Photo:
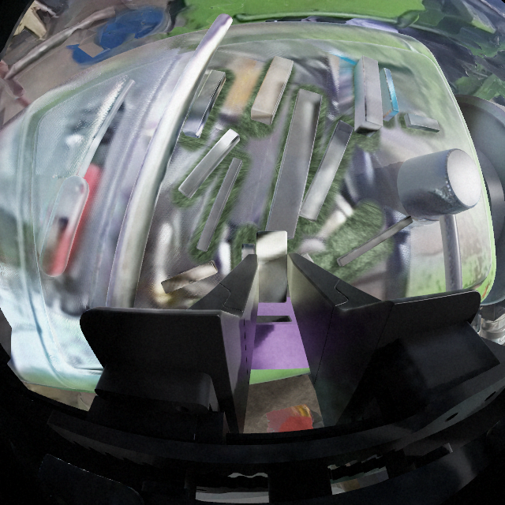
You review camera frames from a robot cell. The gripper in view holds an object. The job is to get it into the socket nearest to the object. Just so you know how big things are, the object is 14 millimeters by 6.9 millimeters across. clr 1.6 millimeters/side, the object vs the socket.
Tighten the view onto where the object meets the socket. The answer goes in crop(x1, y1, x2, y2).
crop(180, 200, 340, 360)
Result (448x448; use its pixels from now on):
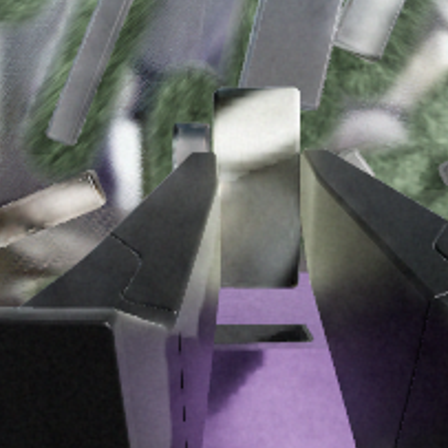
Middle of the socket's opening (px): (256,333)
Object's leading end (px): (257,284)
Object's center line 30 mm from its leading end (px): (256,106)
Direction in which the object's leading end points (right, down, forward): [0.02, 0.99, 0.11]
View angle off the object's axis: 72 degrees
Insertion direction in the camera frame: [-0.01, 1.00, 0.03]
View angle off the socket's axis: 73 degrees
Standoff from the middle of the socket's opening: 9.2 mm
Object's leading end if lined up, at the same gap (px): (258,282)
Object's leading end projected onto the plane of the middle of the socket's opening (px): (256,335)
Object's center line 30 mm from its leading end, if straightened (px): (260,106)
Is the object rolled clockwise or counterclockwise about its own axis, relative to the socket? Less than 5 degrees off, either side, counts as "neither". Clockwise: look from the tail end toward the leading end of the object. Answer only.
Clockwise
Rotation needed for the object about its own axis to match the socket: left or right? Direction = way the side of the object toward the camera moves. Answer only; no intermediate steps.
Right
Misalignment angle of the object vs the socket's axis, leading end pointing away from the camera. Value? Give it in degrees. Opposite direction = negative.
5
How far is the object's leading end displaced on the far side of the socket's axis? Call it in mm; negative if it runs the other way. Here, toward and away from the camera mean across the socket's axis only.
-1.5
